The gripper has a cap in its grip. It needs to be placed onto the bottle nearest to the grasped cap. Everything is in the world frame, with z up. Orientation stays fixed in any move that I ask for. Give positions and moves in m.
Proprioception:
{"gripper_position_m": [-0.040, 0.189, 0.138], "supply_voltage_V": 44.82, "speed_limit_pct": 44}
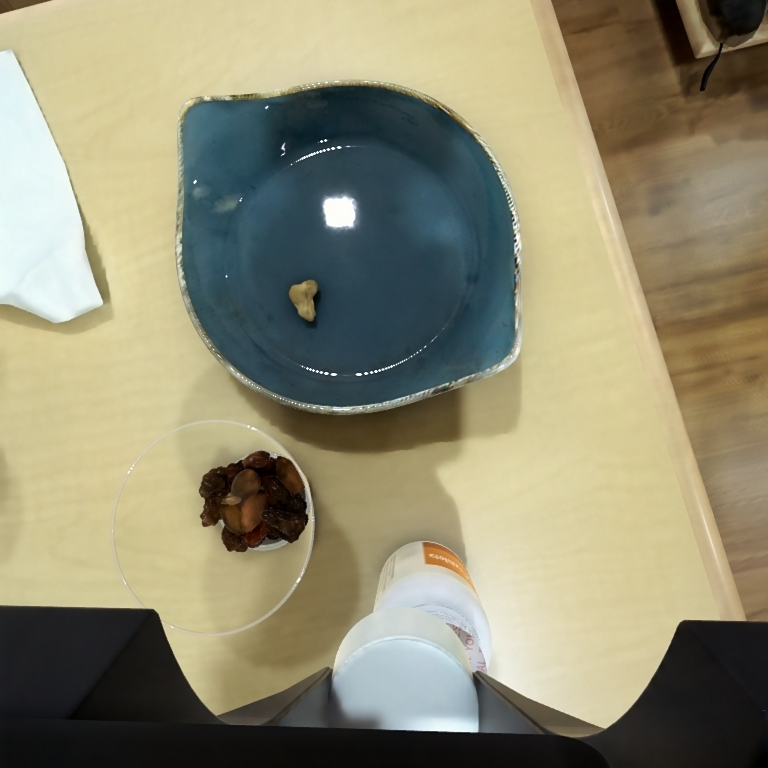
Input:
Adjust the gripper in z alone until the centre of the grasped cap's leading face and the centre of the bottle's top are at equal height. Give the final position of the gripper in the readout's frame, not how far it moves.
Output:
[-0.040, 0.189, 0.124]
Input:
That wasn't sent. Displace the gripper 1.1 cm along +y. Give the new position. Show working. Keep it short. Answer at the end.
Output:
Now at [-0.040, 0.189, 0.138]
Move by [0.000, 0.011, 0.000]
x: -0.040 + 0.000 = -0.040
y: 0.189 + 0.011 = 0.200
z: 0.138 + 0.000 = 0.138
Answer: [-0.040, 0.200, 0.138]
